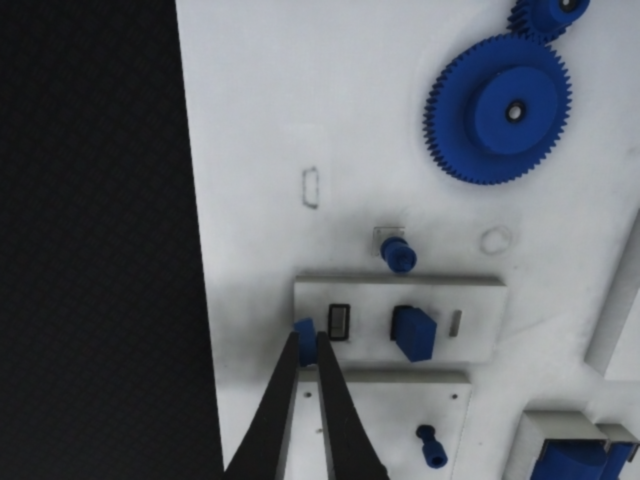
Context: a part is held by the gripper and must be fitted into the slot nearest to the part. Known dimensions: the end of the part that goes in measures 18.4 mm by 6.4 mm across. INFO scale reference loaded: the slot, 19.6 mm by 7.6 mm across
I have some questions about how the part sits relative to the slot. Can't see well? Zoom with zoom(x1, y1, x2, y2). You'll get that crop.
zoom(230, 300, 360, 430)
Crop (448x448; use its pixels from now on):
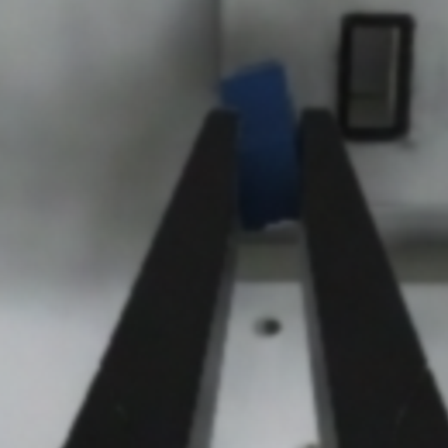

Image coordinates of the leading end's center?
(271, 123)

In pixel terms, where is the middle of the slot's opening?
(373, 79)

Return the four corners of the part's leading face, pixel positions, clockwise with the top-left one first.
(236, 69), (276, 59), (305, 176), (265, 187)

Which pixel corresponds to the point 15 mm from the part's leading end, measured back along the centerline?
(269, 155)

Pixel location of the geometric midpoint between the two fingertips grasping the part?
(262, 123)

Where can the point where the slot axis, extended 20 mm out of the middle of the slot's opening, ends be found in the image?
(384, 160)

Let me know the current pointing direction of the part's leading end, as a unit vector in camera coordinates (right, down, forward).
[-0.03, 0.04, 1.00]

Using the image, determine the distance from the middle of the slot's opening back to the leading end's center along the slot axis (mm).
9.9

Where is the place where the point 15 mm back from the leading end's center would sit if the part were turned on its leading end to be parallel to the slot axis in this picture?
(268, 190)

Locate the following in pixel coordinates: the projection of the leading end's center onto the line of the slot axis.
(378, 116)

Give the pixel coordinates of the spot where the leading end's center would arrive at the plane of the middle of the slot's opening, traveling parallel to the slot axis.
(272, 85)

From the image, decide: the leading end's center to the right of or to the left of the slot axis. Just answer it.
left

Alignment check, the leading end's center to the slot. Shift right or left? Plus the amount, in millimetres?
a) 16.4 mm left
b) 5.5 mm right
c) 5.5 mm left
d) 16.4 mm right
d

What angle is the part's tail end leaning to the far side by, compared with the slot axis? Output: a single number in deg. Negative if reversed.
-20

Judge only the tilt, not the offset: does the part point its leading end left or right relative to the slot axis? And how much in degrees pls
2° left

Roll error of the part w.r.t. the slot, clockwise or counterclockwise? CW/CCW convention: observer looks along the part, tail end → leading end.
counterclockwise

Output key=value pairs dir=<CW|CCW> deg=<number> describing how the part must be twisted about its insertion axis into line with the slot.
dir=CW deg=15

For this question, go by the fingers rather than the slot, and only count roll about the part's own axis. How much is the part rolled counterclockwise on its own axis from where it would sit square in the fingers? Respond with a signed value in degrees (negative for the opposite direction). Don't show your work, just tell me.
15
